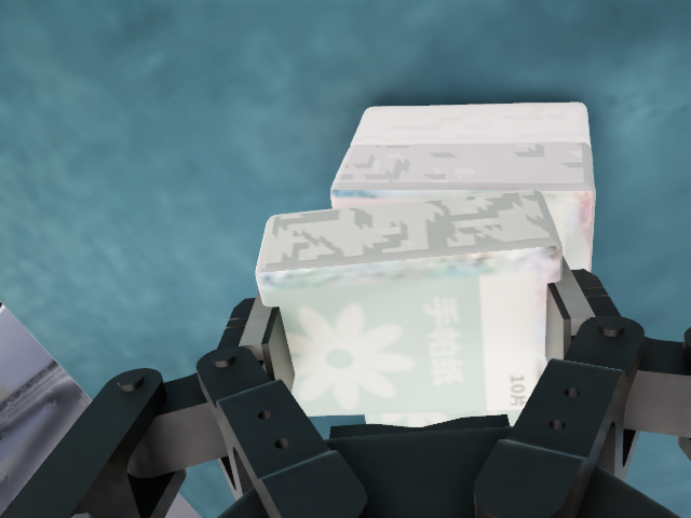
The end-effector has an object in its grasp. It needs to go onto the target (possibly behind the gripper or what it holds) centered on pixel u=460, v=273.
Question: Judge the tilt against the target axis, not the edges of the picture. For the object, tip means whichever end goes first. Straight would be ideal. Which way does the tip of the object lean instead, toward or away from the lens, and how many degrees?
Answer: Away from the lens, 3°

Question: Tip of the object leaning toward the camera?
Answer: No

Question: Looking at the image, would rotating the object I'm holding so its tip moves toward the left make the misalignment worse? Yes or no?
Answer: Yes

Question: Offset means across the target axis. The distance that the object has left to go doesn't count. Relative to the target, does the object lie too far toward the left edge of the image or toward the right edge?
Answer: It lies too far toward the left edge.
